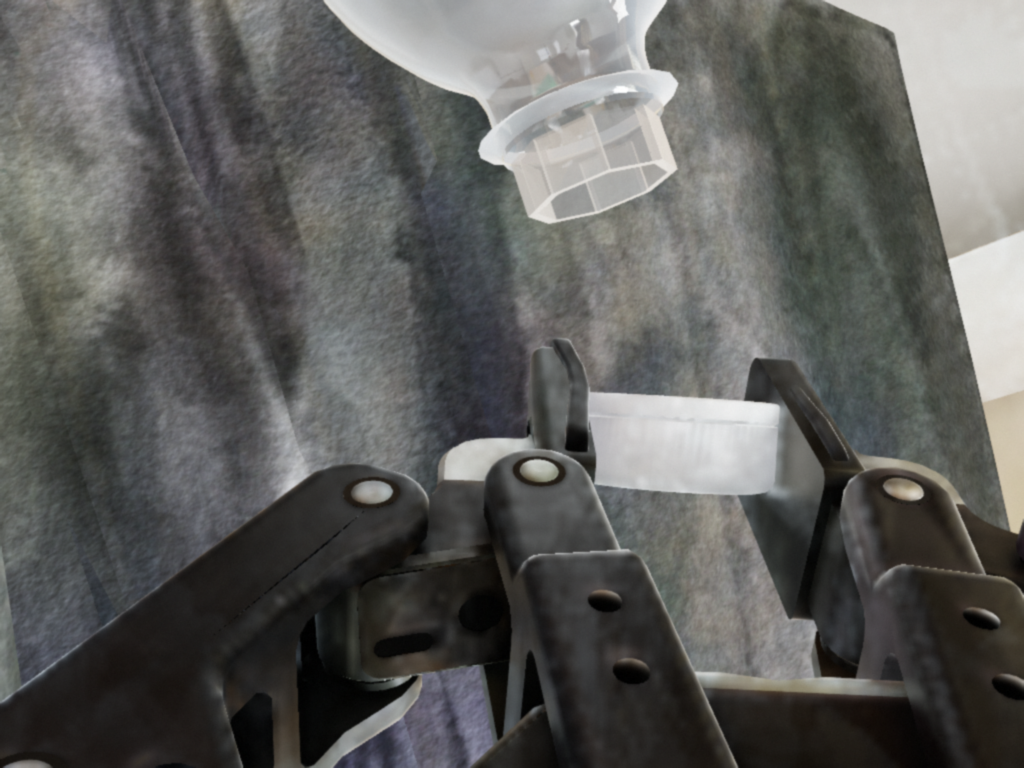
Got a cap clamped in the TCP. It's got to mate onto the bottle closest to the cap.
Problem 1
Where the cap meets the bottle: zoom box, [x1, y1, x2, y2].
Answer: [420, 130, 970, 680]
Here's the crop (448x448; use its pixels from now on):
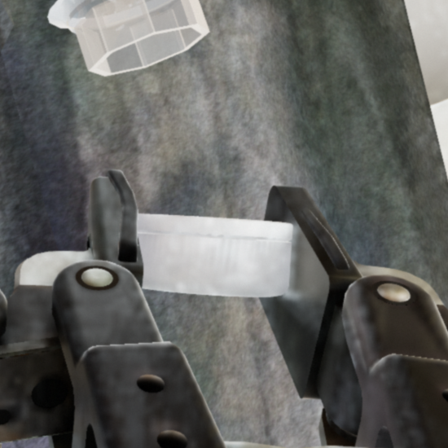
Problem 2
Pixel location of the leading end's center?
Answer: [207, 218]
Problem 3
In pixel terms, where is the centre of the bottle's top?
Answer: [149, 51]
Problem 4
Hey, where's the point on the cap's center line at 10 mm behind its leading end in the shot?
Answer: [203, 277]
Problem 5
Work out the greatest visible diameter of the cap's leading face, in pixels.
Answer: 169 px
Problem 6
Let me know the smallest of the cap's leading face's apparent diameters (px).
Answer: 3 px
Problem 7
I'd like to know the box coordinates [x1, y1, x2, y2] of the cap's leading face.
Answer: [123, 213, 292, 223]
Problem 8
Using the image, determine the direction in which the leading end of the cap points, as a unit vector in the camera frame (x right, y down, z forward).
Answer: [0.06, -1.00, 0.02]
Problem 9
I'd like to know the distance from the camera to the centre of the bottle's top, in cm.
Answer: 17.1 cm
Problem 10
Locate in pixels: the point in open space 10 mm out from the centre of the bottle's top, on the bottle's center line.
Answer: [167, 102]
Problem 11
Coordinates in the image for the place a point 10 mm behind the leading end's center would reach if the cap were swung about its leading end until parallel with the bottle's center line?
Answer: [226, 274]
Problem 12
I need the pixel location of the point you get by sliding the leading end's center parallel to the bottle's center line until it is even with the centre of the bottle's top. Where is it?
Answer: [146, 41]
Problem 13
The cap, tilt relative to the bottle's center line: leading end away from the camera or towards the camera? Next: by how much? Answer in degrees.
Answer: towards, 2°
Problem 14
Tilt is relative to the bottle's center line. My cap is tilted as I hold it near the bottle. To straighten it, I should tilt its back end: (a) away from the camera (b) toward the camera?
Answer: b
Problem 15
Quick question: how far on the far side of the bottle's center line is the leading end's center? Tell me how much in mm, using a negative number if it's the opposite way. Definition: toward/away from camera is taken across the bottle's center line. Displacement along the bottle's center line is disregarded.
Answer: -7.5
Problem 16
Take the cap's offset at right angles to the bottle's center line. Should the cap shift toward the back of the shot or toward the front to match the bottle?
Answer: Toward the back
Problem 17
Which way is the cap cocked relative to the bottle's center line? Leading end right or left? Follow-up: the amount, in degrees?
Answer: right, 22°
